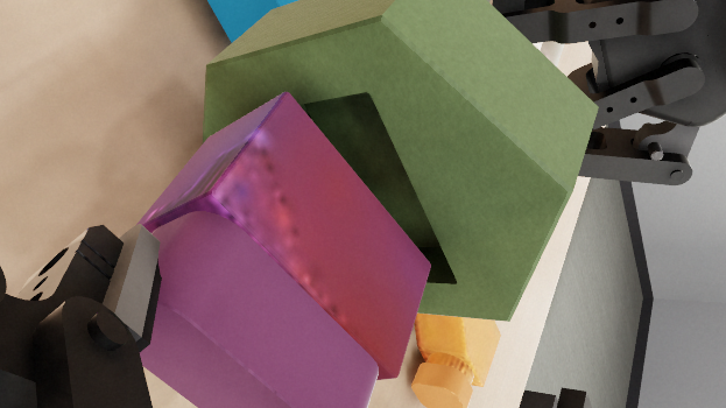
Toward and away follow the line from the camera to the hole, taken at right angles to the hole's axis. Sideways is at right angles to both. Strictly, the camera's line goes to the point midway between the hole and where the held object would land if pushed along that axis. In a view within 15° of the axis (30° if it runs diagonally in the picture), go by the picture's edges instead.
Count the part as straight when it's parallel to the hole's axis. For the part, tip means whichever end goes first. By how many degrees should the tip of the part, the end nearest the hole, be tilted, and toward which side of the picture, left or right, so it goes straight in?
6.4° to the right
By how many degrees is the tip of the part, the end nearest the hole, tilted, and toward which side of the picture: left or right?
6.4° to the left
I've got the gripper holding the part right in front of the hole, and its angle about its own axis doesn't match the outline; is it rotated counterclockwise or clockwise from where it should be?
It's rotated 12.2° counterclockwise from where it should be.
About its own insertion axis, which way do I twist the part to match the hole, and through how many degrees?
Clockwise, through 12.2 degrees.
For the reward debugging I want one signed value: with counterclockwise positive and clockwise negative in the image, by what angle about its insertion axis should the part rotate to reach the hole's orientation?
-12.2°
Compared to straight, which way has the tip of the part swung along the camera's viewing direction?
Away from the camera
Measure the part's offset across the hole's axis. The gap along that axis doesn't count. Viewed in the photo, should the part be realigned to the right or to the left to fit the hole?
Right
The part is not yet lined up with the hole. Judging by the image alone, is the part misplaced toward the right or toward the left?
Toward the left
